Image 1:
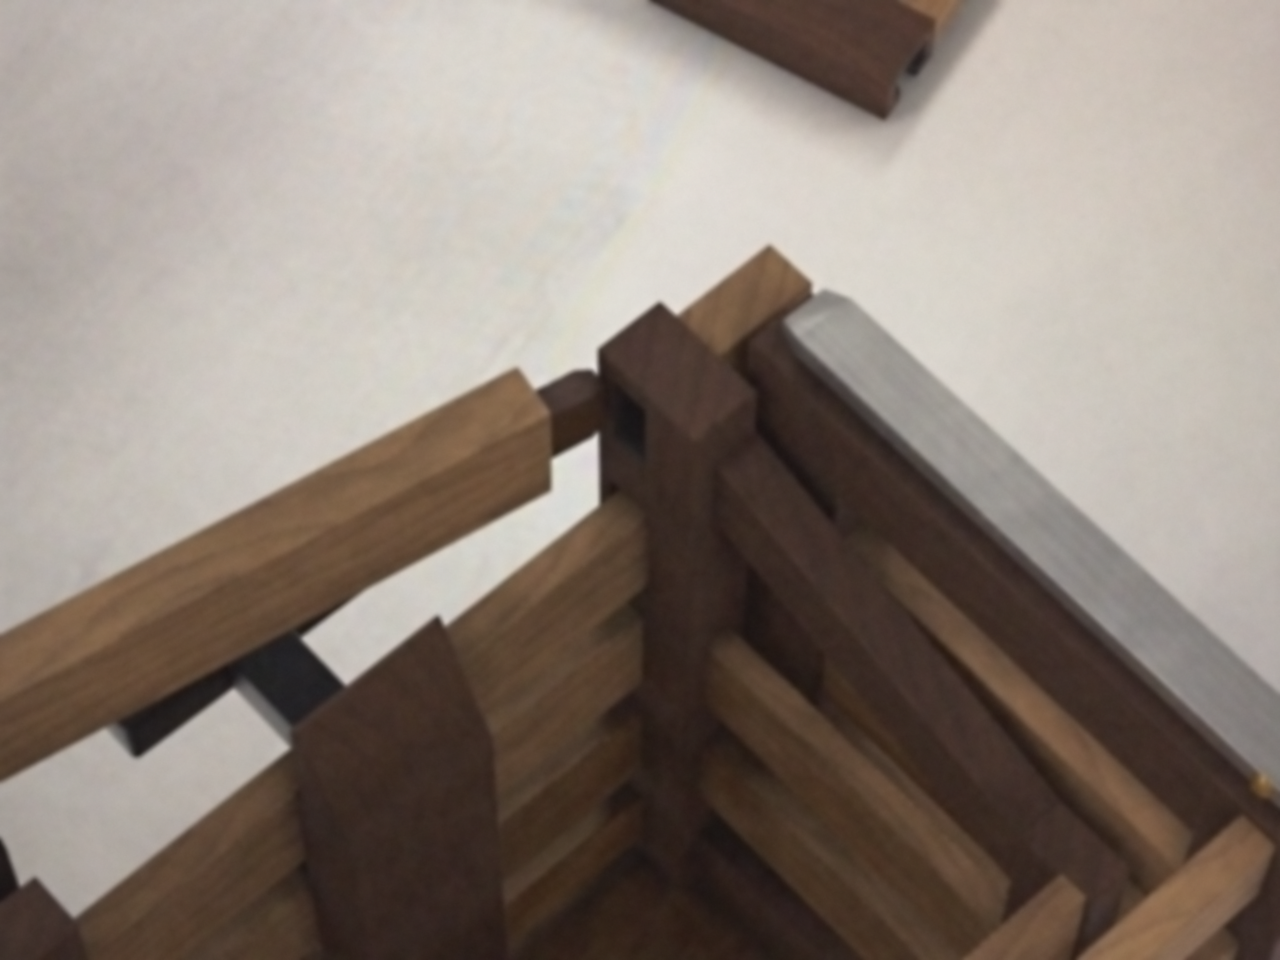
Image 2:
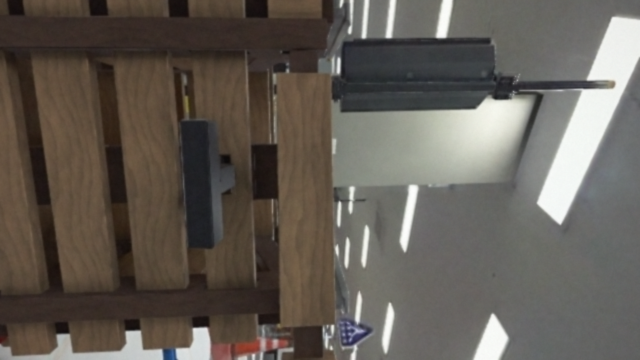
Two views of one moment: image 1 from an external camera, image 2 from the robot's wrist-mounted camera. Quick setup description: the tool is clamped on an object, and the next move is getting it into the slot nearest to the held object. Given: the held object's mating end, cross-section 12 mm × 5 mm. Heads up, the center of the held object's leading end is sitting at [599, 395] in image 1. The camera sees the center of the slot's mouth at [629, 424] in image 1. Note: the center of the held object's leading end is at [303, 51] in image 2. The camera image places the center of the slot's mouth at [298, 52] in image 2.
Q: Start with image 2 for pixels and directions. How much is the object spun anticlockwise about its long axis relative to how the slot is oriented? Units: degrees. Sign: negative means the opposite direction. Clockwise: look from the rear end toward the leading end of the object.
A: 0

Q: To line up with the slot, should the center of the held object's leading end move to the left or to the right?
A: left

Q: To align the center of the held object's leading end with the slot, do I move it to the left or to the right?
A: left

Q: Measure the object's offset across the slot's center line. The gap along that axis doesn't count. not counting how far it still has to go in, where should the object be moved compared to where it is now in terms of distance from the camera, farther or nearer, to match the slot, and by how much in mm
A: farther, 5 mm

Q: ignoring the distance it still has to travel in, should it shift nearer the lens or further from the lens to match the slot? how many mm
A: further from the lens, 5 mm

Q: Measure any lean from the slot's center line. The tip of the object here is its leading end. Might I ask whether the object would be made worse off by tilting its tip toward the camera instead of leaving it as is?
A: No

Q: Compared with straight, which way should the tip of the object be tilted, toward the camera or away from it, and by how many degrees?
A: Toward the camera, 11°
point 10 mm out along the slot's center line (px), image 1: [575, 466]
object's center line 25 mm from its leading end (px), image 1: [443, 477]
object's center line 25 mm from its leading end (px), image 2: [304, 111]
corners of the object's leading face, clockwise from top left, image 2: [289, 49], [317, 49], [316, 53], [289, 53]
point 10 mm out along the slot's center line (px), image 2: [299, 76]
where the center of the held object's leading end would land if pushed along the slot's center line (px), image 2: [303, 49]
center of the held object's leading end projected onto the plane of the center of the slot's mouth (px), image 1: [603, 392]

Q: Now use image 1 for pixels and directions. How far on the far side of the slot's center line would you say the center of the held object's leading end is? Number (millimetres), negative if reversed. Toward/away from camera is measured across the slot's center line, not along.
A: 1

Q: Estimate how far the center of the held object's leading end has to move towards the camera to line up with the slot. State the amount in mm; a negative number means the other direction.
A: 1

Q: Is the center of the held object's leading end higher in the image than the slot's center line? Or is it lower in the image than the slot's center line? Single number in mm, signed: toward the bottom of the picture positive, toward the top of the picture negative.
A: -6
